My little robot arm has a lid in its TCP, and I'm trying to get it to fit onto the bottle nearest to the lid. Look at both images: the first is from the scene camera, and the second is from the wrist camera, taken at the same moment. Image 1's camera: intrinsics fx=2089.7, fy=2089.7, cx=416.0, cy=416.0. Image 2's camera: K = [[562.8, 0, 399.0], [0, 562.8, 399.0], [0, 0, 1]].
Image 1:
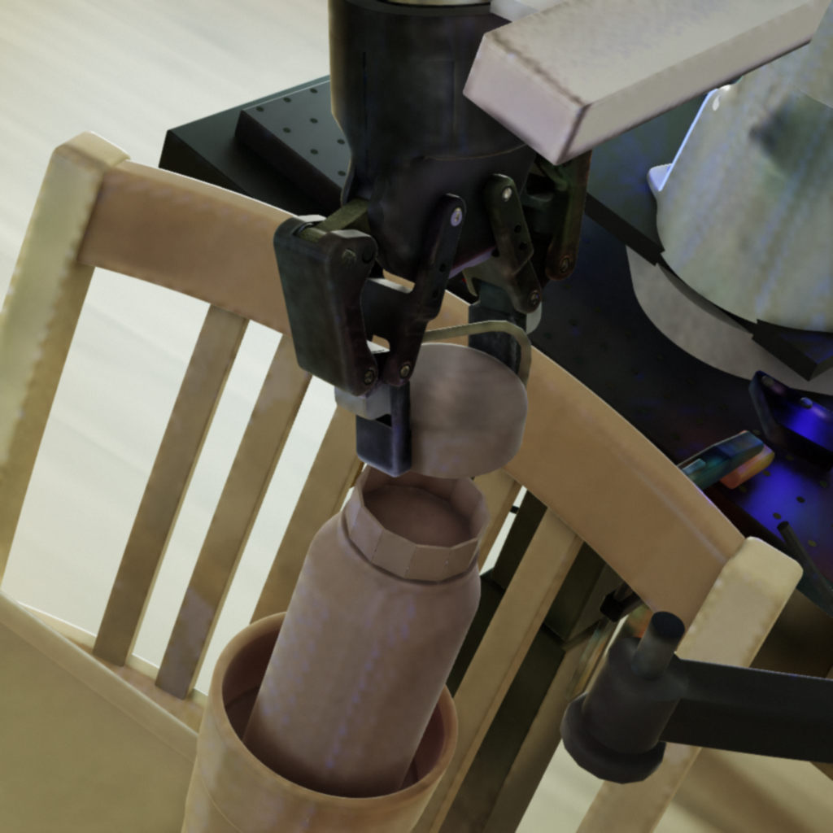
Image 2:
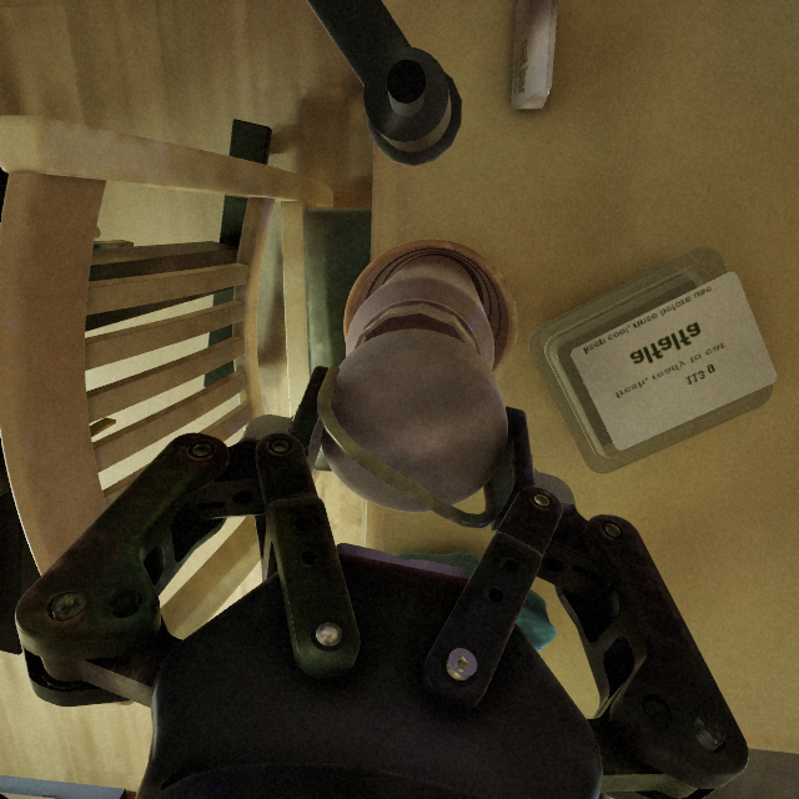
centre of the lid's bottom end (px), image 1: [442, 428]
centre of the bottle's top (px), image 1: [423, 499]
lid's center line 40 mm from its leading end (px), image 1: [455, 339]
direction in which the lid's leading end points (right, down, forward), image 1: [-0.11, 0.79, 0.60]
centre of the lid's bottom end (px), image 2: [414, 411]
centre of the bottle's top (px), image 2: [413, 375]
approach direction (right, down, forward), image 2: [0.09, -0.30, 0.95]
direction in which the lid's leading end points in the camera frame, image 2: [0.06, -0.45, 0.89]
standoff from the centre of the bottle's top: 36.9 mm
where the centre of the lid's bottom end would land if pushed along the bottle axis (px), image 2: [420, 382]
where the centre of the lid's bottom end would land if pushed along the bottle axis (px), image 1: [414, 499]
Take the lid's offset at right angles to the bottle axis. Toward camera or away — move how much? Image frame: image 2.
2.1 mm toward the camera.
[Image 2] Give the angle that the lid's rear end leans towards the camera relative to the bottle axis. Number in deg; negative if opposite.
-9.2
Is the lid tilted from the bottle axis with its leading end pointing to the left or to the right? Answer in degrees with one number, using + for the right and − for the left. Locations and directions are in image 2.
-3.5
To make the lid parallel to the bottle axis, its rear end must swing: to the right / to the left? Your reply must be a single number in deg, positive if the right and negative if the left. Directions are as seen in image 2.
-3.5
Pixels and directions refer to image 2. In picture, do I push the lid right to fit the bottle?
No
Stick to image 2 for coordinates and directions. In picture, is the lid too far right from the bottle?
Yes
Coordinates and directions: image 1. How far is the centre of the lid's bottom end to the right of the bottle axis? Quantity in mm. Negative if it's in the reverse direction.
-3.2
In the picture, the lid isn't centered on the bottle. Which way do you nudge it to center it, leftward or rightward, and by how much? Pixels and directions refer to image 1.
Rightward, 3.2 mm
